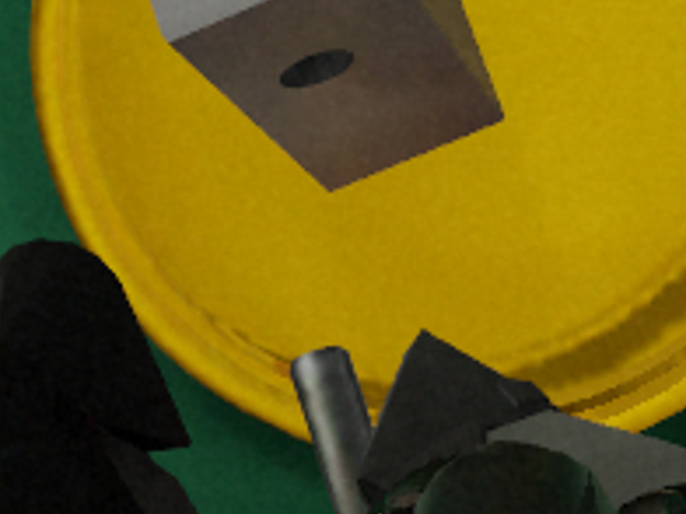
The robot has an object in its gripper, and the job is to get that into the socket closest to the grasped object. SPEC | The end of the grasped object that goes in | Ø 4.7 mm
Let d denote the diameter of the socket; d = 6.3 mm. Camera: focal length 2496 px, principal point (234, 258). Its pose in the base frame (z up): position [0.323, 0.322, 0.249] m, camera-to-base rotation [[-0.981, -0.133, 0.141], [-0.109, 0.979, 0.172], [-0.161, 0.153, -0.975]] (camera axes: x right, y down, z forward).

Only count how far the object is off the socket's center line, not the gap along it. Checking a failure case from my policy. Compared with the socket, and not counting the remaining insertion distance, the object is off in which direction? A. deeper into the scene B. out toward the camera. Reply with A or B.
B
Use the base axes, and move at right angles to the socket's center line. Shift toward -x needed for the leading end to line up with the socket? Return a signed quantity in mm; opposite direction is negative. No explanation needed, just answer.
+7
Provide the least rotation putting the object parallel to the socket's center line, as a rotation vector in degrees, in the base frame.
[7, 3, 2]
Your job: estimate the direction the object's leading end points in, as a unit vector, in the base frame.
[0.45, -0.85, -0.28]
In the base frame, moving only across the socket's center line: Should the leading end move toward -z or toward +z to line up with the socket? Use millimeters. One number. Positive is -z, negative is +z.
+4
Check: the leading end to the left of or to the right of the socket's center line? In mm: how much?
left, 7 mm
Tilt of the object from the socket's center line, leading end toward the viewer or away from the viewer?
toward
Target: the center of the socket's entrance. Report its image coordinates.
(317, 69)
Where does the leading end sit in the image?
(315, 353)
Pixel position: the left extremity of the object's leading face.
(286, 363)
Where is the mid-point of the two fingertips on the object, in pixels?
(355, 493)
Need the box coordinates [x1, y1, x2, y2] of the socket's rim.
[279, 49, 354, 88]
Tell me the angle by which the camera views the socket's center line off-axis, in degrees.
68.3 degrees
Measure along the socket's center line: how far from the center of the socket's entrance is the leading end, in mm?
23 mm
